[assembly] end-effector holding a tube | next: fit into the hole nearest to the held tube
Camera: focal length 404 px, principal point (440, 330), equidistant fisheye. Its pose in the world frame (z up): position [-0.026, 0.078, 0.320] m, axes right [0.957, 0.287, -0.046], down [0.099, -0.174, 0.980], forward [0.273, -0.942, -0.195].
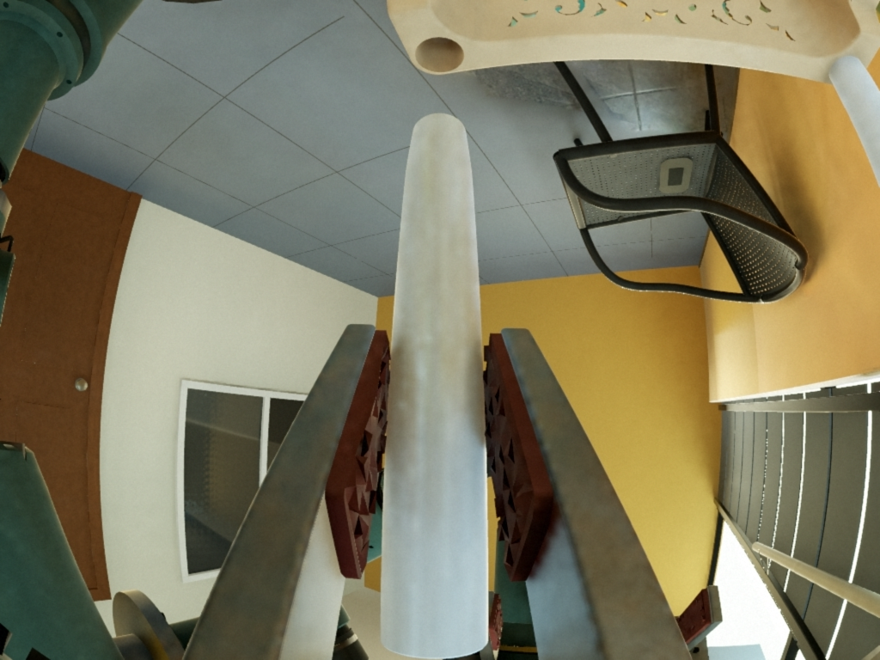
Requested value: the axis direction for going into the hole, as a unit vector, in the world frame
[0.00, 0.00, -1.00]
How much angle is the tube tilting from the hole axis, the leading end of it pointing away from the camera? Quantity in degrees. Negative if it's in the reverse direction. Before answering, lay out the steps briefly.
If it were straight, the tube would be seen about 51° from end-on
It's seen about 37° from end-on
Its back end leans 51 - 37 = 14° toward the camera, so its leading end points away from the camera
Answer: 14
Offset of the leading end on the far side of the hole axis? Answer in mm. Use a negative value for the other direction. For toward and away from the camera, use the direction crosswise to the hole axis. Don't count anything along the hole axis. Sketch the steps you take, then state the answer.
Leading end at (439, 133), hole at (439, 55)
Gap along the axis ≈ 35.6 mm
Pushed straight in, it lands at (444, 56)
Its miss has a component of 0.6 px away from the camera
Scale that way ≈ 2.14 px/mm
Offset = 0.6 / 2.14 = 0.3 mm
Answer: 0.3
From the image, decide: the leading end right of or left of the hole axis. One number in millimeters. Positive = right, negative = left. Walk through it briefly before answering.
Leading end at (439, 133), hole at (439, 55)
Gap along the axis ≈ 35.6 mm
Pushed straight in, it lands at (444, 56)
Its miss has a component of 5.0 px right
Scale that way ≈ 3.02 px/mm
Offset = 5.0 / 3.02 = 1.7 mm
Answer: 1.7
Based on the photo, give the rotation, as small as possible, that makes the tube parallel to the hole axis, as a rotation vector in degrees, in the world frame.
[14, 2, 0]
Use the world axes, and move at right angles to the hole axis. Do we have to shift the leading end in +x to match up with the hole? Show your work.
Move right ≈ -1.7 mm, along [0.97, 0.24, 0.00]
Move away from the camera ≈ -0.3 mm, along [0.24, -0.97, 0.00]
x: -1.7 × 0.97 + -0.3 × 0.24 = -1.7 mm
Answer: No
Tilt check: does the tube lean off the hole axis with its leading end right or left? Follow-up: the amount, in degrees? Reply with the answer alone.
Left, 1°
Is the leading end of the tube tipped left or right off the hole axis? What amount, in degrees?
Left, 1°
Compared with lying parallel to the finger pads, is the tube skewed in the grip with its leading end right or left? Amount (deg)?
0°
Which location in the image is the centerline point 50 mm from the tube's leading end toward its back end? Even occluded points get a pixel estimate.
(437, 278)
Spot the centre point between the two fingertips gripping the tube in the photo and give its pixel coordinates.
(436, 370)
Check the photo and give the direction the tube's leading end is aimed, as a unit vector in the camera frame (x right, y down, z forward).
[0.01, -0.90, 0.43]
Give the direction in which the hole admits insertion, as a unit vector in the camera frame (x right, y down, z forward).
[0.05, -0.98, 0.19]
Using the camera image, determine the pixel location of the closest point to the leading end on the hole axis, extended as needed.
(433, 132)
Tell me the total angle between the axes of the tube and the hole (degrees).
15°
